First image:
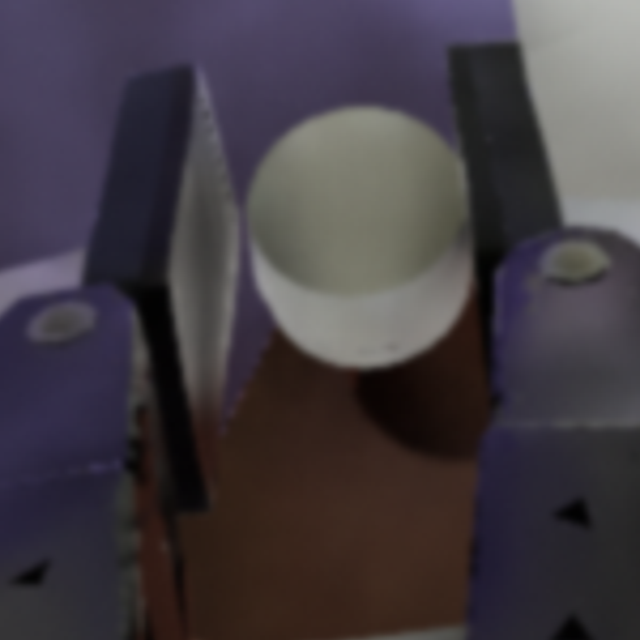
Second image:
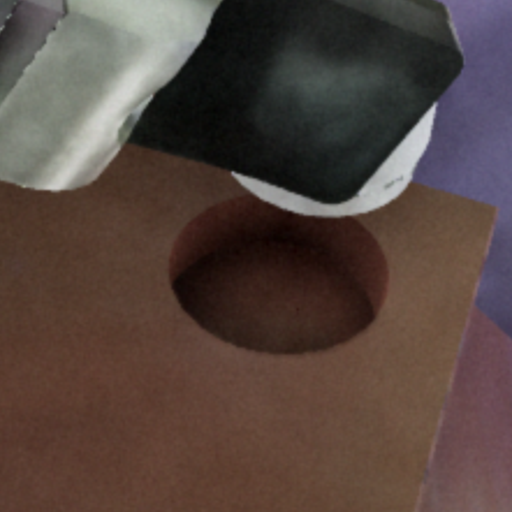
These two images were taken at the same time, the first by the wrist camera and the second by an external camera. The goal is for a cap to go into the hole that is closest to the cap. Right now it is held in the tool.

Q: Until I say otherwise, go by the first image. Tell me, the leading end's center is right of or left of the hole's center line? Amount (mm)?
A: left, 8.2 mm

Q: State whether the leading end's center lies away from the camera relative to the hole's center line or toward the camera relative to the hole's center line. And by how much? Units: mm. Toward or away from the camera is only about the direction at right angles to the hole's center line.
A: away, 4.3 mm

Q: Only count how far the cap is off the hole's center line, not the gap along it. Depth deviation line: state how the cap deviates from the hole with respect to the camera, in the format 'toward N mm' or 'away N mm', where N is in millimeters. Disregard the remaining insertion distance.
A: away 4.3 mm
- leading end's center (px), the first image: [369, 272]
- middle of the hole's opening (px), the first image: [460, 352]
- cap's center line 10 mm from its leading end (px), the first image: [360, 217]
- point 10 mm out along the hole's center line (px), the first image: [455, 299]
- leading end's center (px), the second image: [321, 149]
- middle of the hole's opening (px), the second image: [282, 269]
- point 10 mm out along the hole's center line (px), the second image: [296, 204]
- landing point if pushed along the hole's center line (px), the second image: [307, 211]
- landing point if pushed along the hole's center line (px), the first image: [376, 325]

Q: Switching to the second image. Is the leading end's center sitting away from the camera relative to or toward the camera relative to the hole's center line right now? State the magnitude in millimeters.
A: away, 9.2 mm

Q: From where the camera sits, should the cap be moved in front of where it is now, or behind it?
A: in front
